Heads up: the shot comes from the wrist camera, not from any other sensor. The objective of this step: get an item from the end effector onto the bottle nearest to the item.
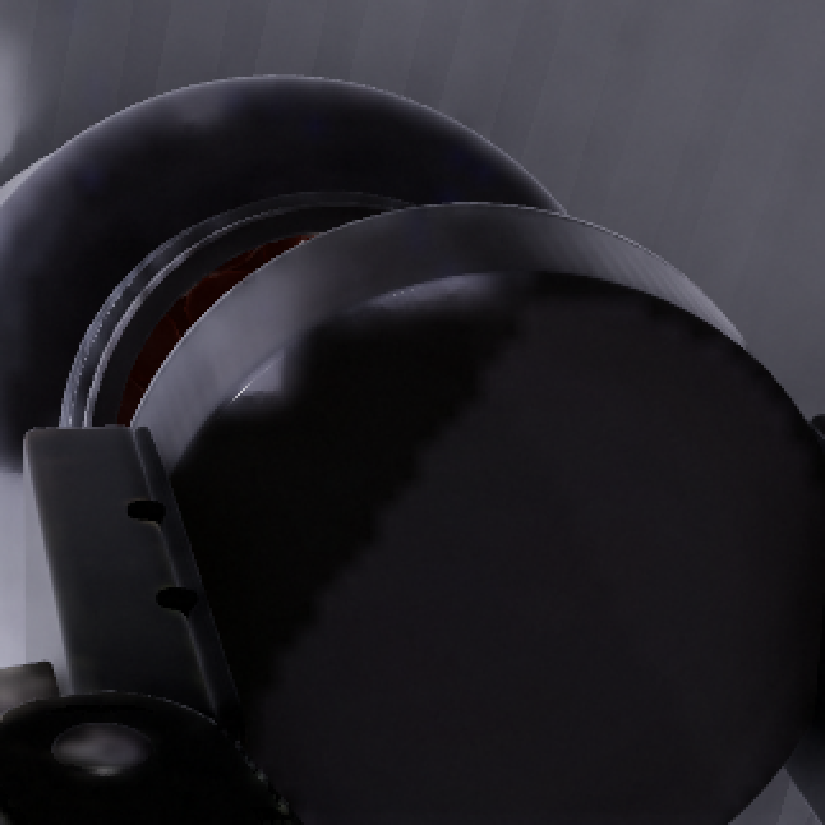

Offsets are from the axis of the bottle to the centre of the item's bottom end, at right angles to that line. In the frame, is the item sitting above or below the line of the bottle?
Below

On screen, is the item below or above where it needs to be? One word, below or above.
below

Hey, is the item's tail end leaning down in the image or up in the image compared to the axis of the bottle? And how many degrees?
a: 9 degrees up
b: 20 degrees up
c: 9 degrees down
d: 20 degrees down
d

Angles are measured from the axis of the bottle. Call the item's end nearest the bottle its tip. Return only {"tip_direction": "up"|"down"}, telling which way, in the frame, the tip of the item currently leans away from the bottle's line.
{"tip_direction": "up"}

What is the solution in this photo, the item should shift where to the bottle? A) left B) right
A

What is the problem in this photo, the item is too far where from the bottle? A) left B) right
B
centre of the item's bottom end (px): (447, 524)
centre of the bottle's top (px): (344, 460)
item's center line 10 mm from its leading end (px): (488, 600)
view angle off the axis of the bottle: 11 degrees
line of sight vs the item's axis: 28 degrees

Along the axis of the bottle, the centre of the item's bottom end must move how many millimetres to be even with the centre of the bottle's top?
Can't tell exactly when looking along the axis: about 12 to 33 mm. A side view would help.
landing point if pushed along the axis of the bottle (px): (366, 492)
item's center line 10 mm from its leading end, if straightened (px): (486, 539)
